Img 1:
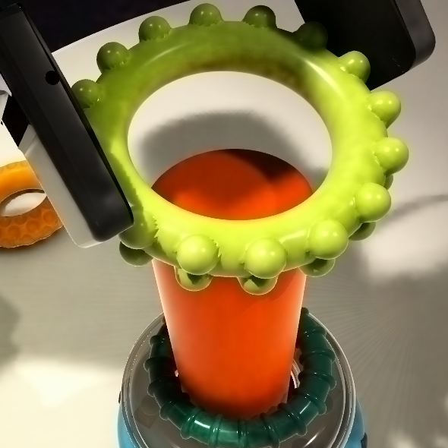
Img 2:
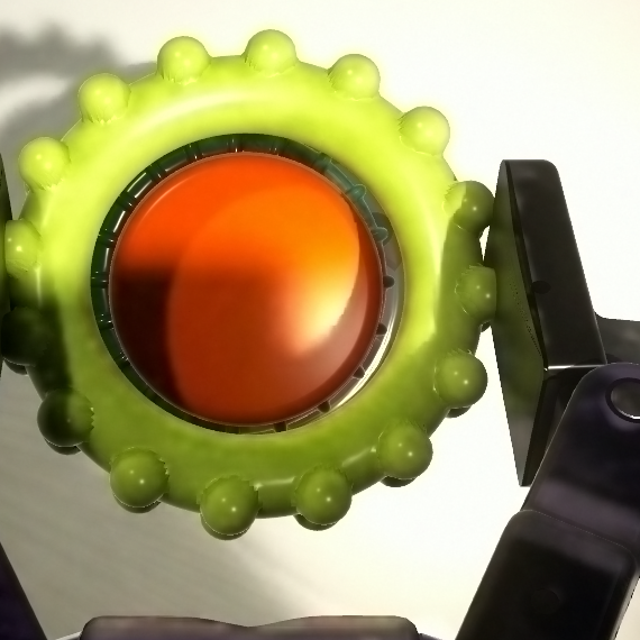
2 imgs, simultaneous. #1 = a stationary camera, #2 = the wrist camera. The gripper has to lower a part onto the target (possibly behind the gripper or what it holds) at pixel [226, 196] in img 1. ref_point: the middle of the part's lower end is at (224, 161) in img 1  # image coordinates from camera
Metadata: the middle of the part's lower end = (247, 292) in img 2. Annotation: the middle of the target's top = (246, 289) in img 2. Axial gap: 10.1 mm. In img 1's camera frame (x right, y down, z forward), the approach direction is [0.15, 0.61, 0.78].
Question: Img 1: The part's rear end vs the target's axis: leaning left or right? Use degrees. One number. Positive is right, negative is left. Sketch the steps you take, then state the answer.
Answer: Leading end at (224, 161)
10 mm back along its center line: (230, 128)
If it were straight, that would be at (223, 121)
The difference has a component of 7.3 px right
At about 5.03 px/mm, that's 7.3 / 5.03 = 1.5 mm
Its rear end leans asin(1.5 / 10) = 9° that way, so its leading end points left
So: 9
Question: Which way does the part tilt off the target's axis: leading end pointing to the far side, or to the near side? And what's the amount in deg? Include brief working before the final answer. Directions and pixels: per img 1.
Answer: If it were straight, the part would be seen about 51° from end-on
It's seen about 40° from end-on
Its rear end leans 51 - 40 = 11° to the near side, so its leading end points to the far side
So: 11 deg to the far side
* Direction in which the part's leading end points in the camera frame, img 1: [0.01, 0.43, 0.90]
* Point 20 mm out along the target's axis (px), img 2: (248, 293)
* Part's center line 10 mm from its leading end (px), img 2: (249, 274)
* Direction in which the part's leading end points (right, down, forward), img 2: [-0.05, 0.26, 0.97]
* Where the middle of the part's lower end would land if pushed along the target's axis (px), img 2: (246, 290)
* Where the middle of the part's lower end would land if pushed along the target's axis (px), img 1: (226, 196)
